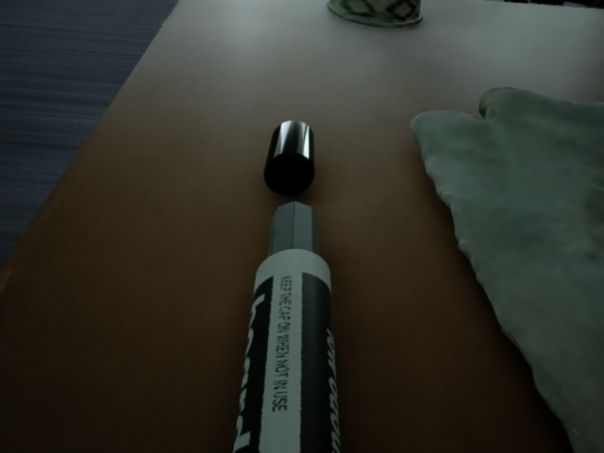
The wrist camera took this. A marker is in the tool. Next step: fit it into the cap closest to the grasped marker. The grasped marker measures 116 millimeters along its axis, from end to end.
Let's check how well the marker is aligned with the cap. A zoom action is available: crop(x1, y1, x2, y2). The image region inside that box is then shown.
crop(190, 100, 470, 380)
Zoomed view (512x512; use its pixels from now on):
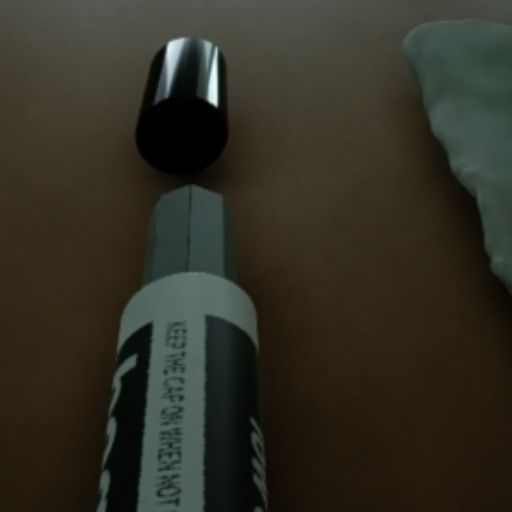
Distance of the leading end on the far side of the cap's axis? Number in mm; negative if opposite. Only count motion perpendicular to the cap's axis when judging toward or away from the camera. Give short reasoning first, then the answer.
Leading end at [192, 221], cap at [181, 137]
Gap along the axis ≈ 26.6 mm
Pushed straight in, it lands at [199, 129]
Its miss has a component of 9.3 px closer to the camera
Scale that way ≈ 4.59 px/mm
Offset = 9.3 / 4.59 = 2.0 mm
=> -2.0
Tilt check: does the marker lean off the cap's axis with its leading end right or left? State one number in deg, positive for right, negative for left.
-1
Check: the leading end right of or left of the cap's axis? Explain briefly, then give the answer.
Leading end at [192, 221], cap at [181, 137]
Gap along the axis ≈ 26.6 mm
Pushed straight in, it lands at [199, 129]
Its miss has a component of 16.9 px right
Scale that way ≈ 5.44 px/mm
Offset = 16.9 / 5.44 = 3.1 mm
=> right
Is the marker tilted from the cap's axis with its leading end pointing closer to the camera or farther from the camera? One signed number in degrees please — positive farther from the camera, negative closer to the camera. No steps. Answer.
5
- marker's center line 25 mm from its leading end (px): [188, 324]
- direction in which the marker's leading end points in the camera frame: [0.01, -0.57, 0.82]
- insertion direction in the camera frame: [0.04, -0.64, 0.77]
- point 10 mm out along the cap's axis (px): [178, 168]
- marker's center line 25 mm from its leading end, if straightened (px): [183, 336]
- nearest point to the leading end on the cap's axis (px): [172, 229]
